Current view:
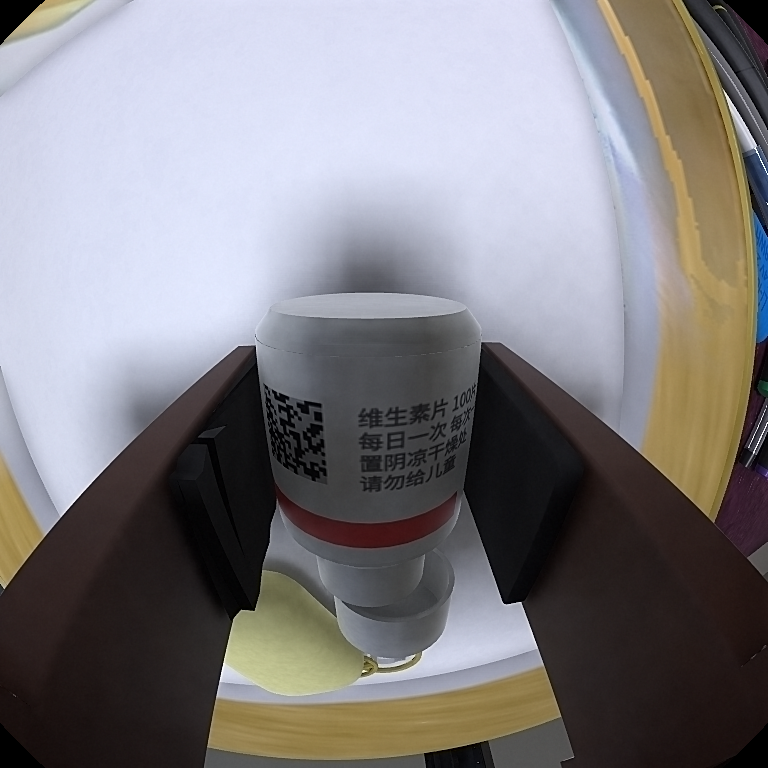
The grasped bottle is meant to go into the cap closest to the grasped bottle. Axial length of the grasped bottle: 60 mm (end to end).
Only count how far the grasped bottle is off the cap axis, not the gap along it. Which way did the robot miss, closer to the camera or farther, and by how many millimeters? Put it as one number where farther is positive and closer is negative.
-1.2 mm
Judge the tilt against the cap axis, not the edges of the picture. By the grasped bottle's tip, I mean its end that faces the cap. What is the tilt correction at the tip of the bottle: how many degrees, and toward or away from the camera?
4.1° toward the camera
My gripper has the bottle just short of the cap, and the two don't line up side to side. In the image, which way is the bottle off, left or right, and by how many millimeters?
Left, 5.5 mm
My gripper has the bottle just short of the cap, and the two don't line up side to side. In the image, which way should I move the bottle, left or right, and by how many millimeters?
Right, 5.5 mm
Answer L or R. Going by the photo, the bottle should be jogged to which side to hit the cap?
R
